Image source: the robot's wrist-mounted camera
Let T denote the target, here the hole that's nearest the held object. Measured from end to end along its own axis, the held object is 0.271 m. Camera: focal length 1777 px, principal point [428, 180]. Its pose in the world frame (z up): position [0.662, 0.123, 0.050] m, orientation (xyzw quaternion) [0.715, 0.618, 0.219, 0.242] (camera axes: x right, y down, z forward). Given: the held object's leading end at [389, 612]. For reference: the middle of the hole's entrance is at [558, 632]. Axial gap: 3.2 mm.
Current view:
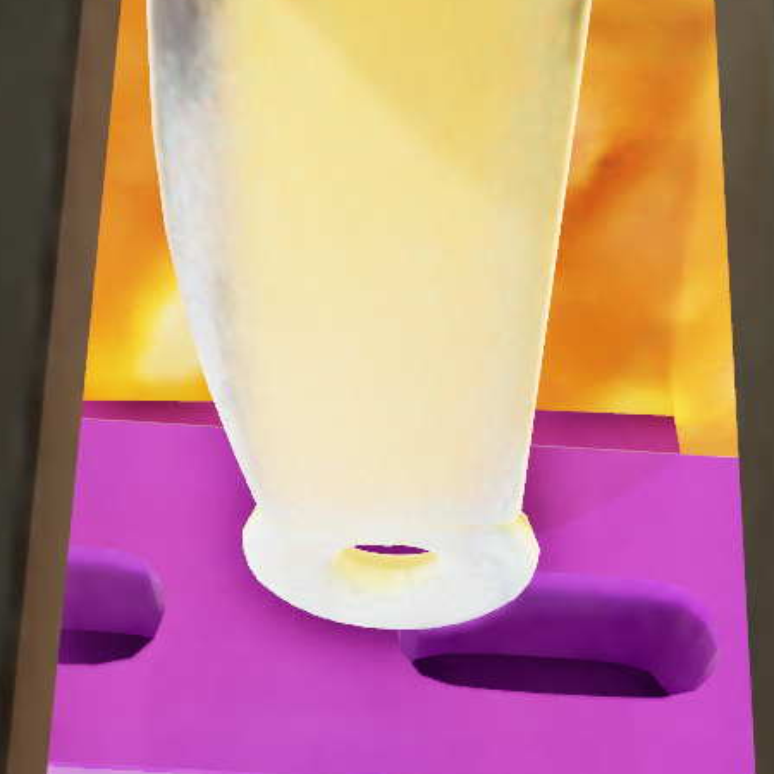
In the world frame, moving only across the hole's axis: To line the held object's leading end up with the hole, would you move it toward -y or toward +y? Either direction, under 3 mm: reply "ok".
+y
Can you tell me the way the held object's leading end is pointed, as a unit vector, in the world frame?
[0.96, -0.16, -0.22]
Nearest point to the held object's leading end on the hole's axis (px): [562, 620]
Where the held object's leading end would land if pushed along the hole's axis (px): [388, 625]
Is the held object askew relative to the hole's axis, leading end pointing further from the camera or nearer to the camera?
Nearer
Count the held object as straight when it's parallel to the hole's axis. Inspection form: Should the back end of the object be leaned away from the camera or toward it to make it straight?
The back end should be leaned 8° toward the camera.
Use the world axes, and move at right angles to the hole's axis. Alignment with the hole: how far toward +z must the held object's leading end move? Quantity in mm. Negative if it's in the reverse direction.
0
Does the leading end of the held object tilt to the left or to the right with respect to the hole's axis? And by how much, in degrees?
Right, 2°
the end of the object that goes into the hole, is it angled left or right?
right
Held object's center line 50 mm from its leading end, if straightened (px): [406, 336]
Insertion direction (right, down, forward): [-0.04, 0.51, 0.86]
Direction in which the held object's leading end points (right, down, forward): [-0.02, 0.63, 0.77]
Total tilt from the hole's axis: 8°
